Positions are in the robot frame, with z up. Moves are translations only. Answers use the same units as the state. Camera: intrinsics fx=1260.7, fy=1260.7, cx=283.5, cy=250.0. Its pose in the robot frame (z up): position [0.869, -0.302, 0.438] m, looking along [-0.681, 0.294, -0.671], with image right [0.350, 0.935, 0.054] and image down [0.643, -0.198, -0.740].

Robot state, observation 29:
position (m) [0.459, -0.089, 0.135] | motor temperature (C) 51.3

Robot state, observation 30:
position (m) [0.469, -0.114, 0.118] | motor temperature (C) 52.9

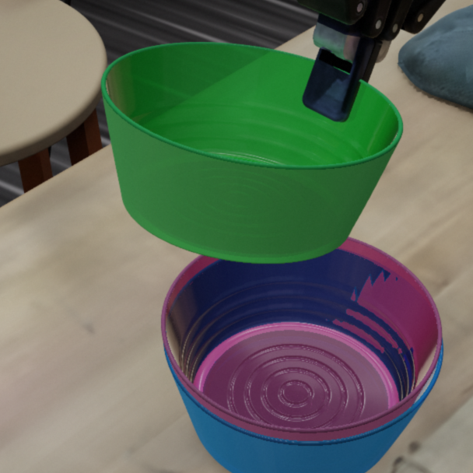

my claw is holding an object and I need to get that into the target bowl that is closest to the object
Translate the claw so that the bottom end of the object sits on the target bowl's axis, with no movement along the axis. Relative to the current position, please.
[0.027, 0.021, 0.000]
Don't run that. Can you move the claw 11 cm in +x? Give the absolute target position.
[0.579, -0.114, 0.118]
